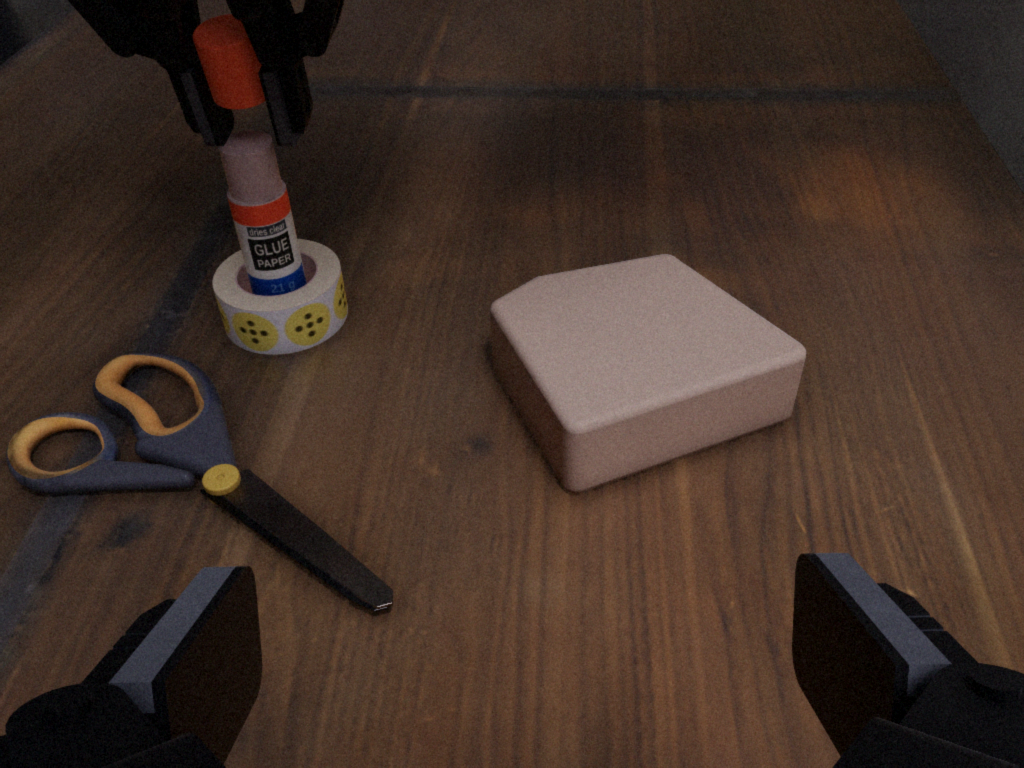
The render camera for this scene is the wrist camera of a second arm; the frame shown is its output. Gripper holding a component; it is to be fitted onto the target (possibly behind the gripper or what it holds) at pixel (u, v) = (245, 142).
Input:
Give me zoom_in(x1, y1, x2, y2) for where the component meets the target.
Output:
zoom_in(90, 0, 330, 240)
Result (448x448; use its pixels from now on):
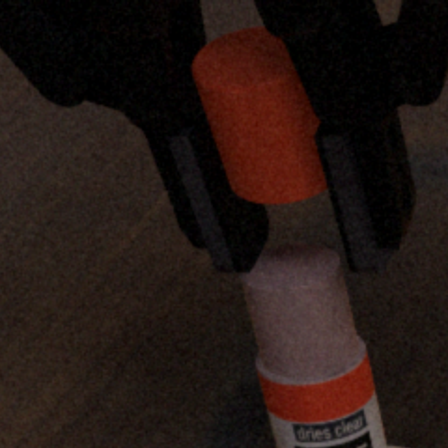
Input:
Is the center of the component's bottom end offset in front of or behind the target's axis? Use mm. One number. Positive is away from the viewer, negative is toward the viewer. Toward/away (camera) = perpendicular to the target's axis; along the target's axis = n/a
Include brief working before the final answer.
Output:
Leading end at (288, 170), target at (289, 265)
Gap along the axis ≈ 23.0 mm
Pushed straight on, it lands at (309, 262)
Its miss has a component of 0.3 px away from the viewer
Scale that way ≈ 1.86 px/mm
Offset = 0.3 / 1.86 = 0.2 mm
So: 0.2
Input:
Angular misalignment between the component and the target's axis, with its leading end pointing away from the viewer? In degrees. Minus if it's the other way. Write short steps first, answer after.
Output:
Leading end at (288, 170)
20 mm back along its center line: (262, 91)
If it were straight, that would be at (268, 84)
The difference has a component of 4.6 px toward the viewer
At about 1.67 px/mm, that's 4.6 / 1.67 = 2.8 mm
Its tail end leans asin(2.8 / 20) = 8° that way, so its leading end points away from the viewer
So: 8
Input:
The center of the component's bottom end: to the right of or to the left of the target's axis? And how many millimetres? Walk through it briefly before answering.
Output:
Leading end at (288, 170), target at (289, 265)
Gap along the axis ≈ 23.0 mm
Pushed straight on, it lands at (309, 262)
Its miss has a component of 19.5 px to the right
Scale that way ≈ 4.27 px/mm
Offset = 19.5 / 4.27 = 4.6 mm
So: right, 4.6 mm
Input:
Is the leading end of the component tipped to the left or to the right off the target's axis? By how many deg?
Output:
right, 4°
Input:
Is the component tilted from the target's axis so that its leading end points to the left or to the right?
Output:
right
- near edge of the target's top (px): (294, 288)
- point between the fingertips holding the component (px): (303, 229)
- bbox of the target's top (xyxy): [239, 243, 340, 289]
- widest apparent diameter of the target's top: 102 px
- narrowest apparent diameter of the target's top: 44 px
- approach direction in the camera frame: [0.02, 0.75, 0.66]
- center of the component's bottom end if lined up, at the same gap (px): (268, 174)
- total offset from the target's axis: 4.6 mm
